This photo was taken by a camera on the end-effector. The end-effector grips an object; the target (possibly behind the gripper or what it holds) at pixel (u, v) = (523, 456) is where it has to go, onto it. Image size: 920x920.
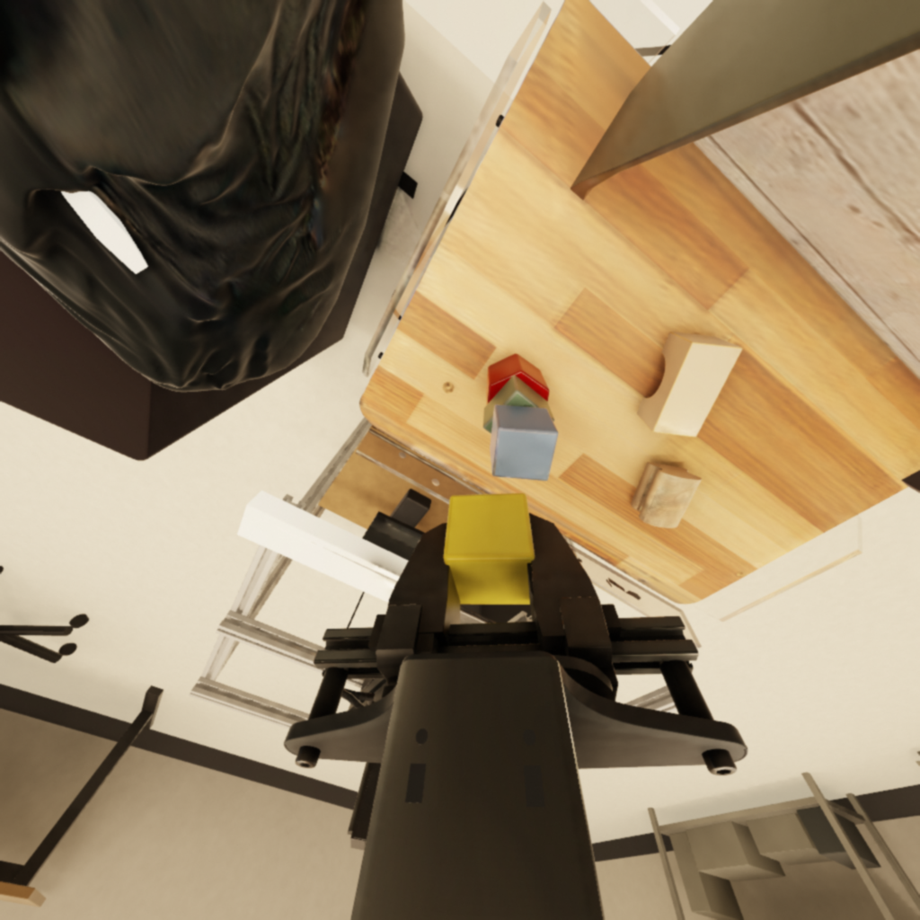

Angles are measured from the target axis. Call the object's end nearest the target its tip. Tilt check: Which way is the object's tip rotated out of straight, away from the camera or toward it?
The tip is rotated 6.9° toward the camera.
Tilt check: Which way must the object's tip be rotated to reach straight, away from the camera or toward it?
The tip must be rotated 6.9° away from the camera.
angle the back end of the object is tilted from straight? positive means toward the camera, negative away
-6.9°
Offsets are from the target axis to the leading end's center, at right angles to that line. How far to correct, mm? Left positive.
-16.6 mm
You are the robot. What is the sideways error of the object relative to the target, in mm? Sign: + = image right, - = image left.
-16.6 mm
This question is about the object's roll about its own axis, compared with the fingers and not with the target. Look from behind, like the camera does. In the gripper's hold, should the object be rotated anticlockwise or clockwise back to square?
It should be rotated anticlockwise by 2.5 degrees.
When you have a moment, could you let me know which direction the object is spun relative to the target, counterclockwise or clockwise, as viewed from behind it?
Counterclockwise
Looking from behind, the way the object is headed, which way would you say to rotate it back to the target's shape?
Clockwise.
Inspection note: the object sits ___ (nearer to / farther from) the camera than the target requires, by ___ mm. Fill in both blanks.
Farther from, 2.6 mm
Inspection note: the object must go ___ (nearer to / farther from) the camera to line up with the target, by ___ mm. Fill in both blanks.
Nearer to, 2.6 mm
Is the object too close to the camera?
No.
